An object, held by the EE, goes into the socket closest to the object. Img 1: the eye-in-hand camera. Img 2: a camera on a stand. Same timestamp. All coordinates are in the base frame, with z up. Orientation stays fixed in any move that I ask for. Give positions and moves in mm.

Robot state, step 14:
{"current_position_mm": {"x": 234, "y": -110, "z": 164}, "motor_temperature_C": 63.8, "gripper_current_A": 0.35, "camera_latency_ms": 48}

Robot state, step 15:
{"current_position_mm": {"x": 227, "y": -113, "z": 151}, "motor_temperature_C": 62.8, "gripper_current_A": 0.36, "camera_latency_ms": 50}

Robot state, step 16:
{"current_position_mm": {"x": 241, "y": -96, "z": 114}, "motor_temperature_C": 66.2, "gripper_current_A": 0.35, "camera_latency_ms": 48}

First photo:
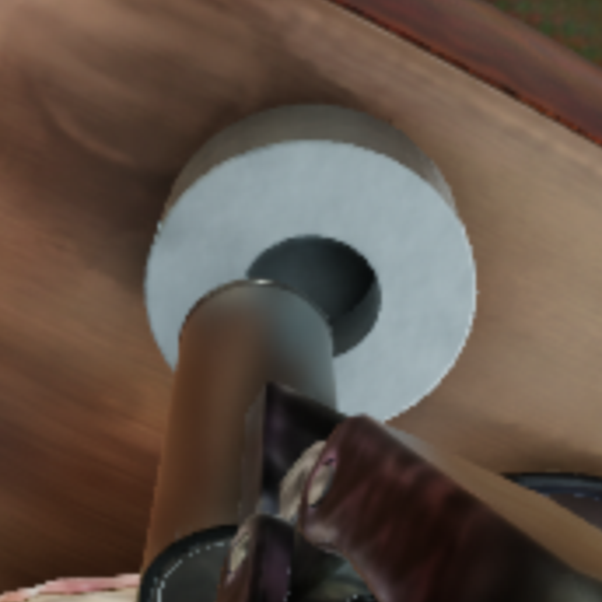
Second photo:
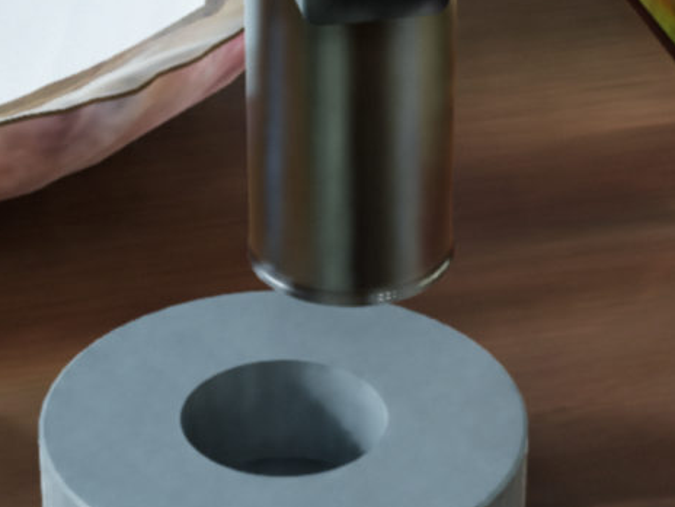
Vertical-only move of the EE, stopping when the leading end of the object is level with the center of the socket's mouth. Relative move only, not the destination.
{"x": 0, "y": 0, "z": -28}

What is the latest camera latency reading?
48 ms
